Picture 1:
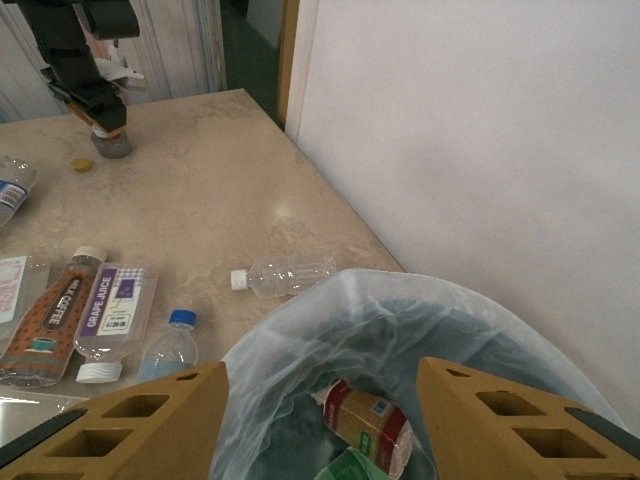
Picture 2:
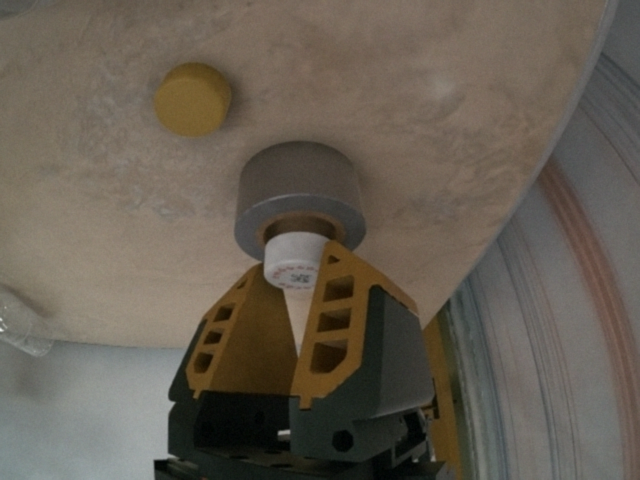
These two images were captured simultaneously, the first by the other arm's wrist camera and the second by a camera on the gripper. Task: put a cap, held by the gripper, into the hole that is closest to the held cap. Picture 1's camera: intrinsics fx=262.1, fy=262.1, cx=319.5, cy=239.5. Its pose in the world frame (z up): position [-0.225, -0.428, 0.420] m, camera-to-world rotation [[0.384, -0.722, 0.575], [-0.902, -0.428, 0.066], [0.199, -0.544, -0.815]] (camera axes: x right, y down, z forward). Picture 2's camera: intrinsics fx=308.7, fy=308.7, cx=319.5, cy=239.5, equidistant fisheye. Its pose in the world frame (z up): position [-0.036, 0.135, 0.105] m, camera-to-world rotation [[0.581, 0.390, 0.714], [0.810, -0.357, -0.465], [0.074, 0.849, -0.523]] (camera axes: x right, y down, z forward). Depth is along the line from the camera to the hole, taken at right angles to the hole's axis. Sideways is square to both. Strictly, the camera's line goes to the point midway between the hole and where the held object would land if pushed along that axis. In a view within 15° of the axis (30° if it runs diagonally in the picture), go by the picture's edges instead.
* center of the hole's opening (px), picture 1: (109, 135)
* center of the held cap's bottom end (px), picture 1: (104, 132)
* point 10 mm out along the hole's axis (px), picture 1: (106, 131)
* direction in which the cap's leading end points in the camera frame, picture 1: [-0.24, 0.49, 0.84]
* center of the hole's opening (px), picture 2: (300, 237)
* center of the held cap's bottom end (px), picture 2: (301, 250)
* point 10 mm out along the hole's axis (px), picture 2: (301, 257)
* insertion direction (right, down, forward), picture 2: [-0.07, -0.85, 0.52]
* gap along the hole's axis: 8.9 mm
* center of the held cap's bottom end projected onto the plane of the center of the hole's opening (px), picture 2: (300, 233)
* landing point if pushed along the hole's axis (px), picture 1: (106, 136)
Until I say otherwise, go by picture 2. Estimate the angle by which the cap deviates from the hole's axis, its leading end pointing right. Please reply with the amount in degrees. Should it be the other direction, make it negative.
4.2
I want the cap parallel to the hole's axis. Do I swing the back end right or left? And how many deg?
right, 4.2 degrees
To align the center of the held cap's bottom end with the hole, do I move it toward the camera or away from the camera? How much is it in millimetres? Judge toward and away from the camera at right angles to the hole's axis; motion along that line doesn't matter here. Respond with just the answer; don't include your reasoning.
away, 3.6 mm
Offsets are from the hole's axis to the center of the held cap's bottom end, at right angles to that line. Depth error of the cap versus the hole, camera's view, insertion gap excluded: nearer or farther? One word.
nearer
